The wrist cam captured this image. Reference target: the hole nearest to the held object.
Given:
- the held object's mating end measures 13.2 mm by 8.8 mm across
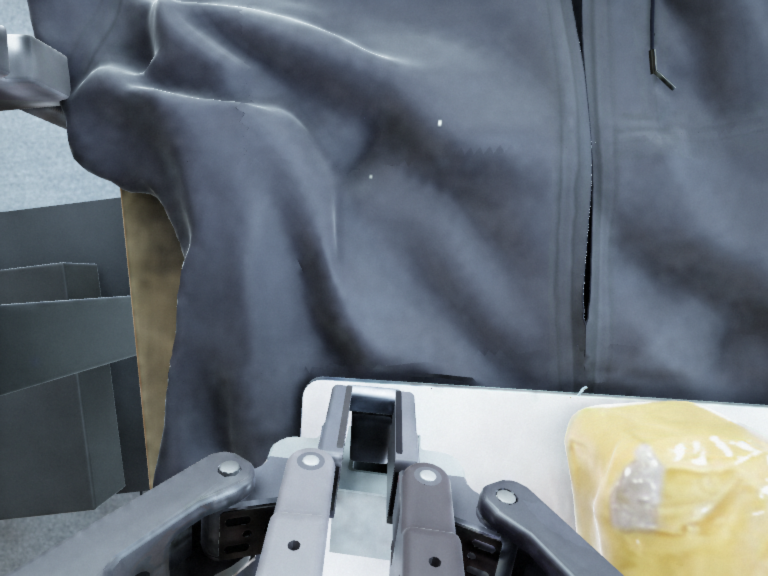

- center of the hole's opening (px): (374, 461)
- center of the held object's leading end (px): (369, 456)
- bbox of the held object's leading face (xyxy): [348, 446, 388, 466]
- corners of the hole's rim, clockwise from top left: (355, 449), (397, 454), (395, 474), (351, 469)
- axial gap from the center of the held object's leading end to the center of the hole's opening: 2.1 mm
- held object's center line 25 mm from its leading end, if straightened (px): (374, 393)
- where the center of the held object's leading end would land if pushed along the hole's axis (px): (368, 461)
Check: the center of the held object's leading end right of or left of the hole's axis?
left
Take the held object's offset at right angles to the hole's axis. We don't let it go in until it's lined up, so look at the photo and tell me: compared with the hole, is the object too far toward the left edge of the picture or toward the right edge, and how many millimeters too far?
Toward the left edge, 2.1 mm
